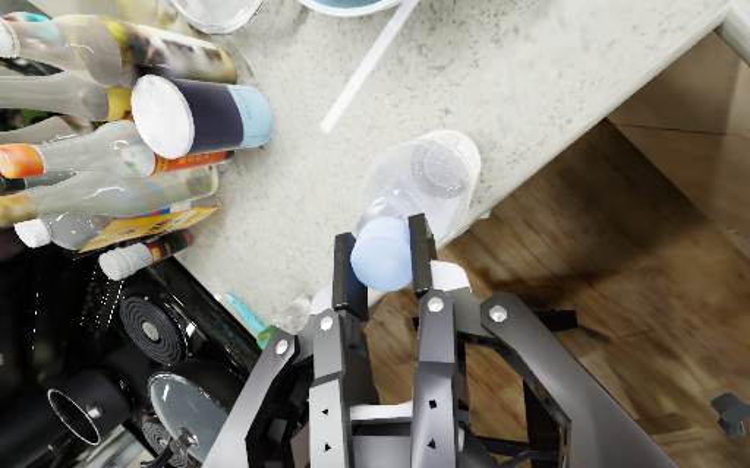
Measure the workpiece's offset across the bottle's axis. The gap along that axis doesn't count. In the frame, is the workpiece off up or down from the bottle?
down
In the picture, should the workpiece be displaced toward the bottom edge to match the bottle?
No
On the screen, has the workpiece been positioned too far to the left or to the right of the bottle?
It has been positioned too far to the right.
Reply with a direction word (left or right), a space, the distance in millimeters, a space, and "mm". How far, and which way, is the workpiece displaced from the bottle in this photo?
right 9.1 mm
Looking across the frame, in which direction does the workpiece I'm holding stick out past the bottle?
To the right.
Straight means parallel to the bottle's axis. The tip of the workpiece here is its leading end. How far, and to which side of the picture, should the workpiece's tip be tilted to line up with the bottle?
12° to the right
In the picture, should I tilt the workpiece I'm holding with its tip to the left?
No
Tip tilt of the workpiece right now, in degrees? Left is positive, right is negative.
+12°
